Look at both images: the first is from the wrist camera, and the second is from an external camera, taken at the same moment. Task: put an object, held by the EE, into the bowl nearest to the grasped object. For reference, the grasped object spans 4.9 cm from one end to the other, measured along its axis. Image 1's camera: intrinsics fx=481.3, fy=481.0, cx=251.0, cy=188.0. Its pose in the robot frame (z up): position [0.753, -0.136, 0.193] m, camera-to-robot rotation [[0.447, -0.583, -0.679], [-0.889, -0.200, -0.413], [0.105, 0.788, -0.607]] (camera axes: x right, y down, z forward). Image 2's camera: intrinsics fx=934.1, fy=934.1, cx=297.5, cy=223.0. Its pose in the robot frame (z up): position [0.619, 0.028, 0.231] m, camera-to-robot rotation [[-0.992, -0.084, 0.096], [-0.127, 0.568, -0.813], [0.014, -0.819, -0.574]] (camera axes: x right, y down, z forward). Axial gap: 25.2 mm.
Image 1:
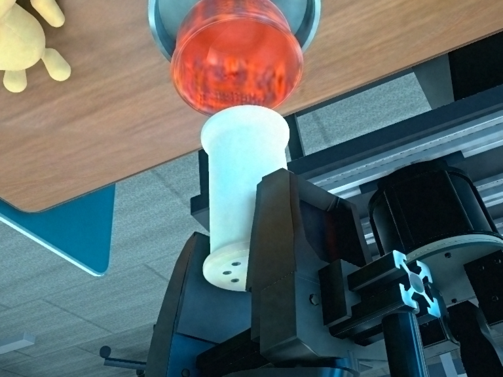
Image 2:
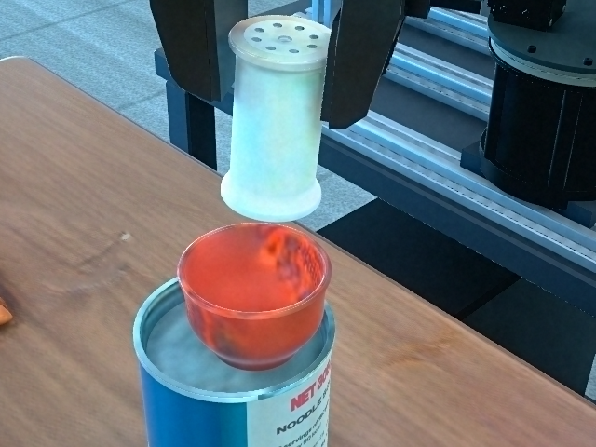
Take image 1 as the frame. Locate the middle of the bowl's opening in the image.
(238, 73)
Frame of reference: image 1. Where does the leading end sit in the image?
(245, 135)
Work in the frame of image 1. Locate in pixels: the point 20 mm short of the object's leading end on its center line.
(249, 185)
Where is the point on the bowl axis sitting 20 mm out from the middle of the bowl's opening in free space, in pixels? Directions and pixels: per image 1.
(243, 112)
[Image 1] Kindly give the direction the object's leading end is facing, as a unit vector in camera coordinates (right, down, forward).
[-0.07, -0.83, 0.55]
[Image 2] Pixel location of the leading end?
(271, 193)
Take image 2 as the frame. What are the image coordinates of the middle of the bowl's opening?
(254, 265)
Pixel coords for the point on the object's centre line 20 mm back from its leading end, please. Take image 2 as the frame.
(276, 133)
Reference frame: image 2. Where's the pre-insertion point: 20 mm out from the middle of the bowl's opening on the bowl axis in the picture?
(253, 211)
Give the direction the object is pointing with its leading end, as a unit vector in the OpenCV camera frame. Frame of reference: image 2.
[-0.09, 0.81, 0.58]
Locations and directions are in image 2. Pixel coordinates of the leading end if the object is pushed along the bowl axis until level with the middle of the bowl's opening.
(271, 262)
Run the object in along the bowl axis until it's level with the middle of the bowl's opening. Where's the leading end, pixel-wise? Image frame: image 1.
(238, 85)
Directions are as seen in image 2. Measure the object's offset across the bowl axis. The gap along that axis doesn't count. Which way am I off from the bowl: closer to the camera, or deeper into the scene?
Deeper into the scene.
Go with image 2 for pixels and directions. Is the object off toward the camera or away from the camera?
away from the camera
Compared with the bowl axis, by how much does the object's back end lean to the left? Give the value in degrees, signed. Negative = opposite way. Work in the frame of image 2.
-4
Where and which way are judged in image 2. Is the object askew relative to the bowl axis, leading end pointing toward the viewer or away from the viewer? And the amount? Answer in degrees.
1° away
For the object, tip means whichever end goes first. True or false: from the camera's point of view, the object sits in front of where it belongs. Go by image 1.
False
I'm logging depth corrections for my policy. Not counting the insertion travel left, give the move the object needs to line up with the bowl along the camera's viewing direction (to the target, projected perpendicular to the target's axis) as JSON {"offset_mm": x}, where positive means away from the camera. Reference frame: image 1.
{"offset_mm": -5}
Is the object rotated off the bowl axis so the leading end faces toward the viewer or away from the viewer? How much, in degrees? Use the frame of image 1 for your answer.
4° toward
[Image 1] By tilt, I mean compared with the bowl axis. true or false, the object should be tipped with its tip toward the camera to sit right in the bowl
false
